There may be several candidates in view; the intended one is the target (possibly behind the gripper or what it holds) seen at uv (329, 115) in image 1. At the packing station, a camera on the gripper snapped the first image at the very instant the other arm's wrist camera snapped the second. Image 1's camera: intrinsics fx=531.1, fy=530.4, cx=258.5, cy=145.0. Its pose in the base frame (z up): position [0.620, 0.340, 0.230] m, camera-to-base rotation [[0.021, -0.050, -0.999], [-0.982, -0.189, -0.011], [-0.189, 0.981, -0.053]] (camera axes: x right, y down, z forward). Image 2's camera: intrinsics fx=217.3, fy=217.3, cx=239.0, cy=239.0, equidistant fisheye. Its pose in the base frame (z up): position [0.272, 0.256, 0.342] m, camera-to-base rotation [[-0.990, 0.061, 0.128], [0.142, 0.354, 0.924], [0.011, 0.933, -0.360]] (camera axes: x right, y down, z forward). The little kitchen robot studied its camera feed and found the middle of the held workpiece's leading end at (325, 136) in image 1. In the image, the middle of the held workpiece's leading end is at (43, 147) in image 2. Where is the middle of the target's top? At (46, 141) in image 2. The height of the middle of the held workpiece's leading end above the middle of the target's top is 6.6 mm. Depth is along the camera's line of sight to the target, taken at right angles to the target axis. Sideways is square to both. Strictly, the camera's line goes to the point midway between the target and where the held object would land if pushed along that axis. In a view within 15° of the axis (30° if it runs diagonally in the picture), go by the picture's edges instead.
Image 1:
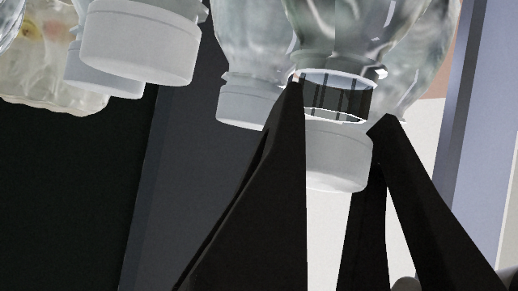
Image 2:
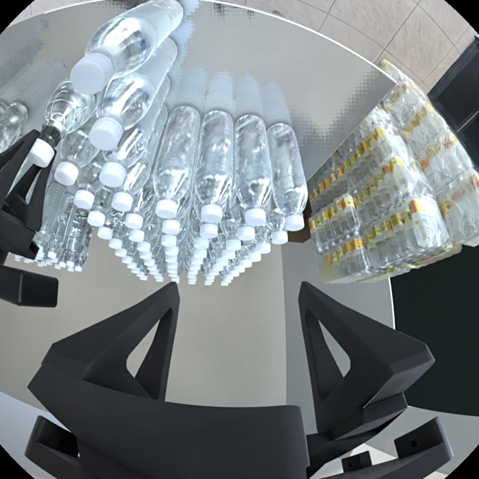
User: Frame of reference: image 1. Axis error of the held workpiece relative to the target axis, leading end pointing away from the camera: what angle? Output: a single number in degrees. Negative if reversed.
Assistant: 12
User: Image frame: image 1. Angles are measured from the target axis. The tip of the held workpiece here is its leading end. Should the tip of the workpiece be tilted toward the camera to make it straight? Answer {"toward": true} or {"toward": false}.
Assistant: {"toward": true}
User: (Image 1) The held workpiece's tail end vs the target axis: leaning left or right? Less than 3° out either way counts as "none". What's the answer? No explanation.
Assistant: none
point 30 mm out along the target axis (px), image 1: (311, 212)
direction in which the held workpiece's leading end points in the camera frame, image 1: [0.20, -0.94, 0.26]
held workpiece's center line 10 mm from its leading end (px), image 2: (37, 156)
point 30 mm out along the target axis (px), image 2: (33, 166)
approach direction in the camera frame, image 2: [-0.01, -0.93, 0.36]
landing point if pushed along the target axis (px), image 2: (46, 142)
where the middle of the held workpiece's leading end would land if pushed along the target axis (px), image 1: (329, 114)
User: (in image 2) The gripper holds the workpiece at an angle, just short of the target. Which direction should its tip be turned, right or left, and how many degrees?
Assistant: Left, 3 degrees
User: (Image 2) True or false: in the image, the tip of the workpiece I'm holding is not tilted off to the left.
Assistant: True
